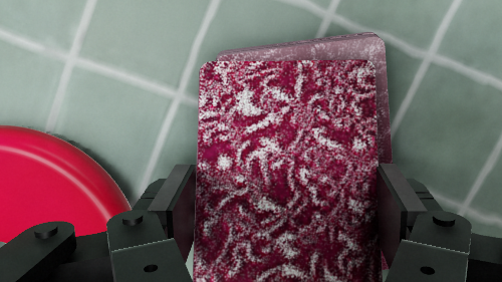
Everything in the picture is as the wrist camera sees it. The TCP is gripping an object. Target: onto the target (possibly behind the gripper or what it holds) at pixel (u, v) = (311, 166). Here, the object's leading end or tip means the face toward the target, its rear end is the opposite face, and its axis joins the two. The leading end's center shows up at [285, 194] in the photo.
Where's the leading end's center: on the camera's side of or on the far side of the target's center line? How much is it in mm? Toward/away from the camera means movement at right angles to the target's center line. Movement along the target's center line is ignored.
1.1 mm to the far side

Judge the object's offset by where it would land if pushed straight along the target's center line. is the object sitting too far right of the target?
no

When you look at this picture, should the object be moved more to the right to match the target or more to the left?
right

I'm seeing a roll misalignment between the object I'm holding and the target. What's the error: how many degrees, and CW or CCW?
7° CW

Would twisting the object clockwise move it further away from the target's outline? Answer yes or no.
Yes

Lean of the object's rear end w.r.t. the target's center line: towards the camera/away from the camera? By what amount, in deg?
22° towards

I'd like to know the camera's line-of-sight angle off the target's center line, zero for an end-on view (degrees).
21

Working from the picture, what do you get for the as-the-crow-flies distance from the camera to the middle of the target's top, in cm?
16.9 cm

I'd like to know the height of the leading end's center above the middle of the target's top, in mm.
18.6

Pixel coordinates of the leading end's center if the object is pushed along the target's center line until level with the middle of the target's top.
[284, 173]
